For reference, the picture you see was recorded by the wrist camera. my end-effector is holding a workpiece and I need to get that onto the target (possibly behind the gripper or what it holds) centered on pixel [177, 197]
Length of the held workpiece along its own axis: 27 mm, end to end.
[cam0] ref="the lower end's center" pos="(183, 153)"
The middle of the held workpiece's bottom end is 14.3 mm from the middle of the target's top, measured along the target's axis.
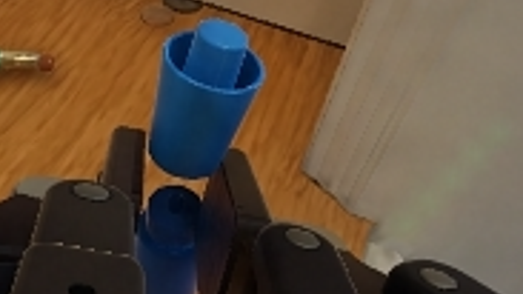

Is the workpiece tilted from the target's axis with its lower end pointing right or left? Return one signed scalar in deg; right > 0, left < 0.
-7
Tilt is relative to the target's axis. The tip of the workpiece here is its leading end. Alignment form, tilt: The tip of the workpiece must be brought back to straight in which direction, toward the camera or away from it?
The tip must be brought back 7° away from the camera.
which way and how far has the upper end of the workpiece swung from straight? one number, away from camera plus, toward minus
+7°
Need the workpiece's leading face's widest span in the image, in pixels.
75 px
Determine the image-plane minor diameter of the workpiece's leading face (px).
49 px
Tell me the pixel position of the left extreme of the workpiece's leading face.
(147, 144)
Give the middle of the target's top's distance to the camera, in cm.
12.9 cm
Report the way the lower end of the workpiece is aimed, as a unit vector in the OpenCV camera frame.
[-0.23, 0.68, 0.69]
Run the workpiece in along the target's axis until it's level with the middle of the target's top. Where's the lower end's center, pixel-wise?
(176, 198)
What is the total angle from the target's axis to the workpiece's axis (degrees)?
10°
